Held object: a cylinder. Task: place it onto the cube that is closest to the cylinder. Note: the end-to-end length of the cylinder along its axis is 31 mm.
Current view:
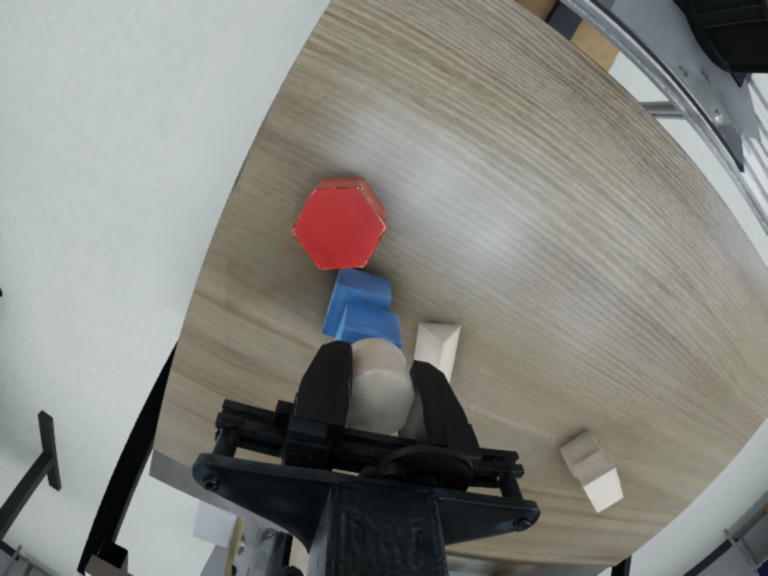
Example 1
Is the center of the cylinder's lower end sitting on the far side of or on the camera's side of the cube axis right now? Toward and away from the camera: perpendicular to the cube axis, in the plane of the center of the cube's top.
camera's side
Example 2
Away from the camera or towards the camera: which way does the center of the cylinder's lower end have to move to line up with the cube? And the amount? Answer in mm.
away, 2.2 mm
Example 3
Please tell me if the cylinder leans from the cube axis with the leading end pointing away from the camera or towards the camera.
away
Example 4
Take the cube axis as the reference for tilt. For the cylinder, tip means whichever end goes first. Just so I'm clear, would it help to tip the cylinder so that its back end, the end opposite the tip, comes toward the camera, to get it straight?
No
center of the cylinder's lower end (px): x=372, y=368
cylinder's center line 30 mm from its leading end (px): x=376, y=405
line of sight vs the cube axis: 33 deg
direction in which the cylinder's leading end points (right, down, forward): [-0.08, -0.26, 0.96]
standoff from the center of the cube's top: 8.2 mm
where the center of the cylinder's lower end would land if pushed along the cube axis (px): x=372, y=357
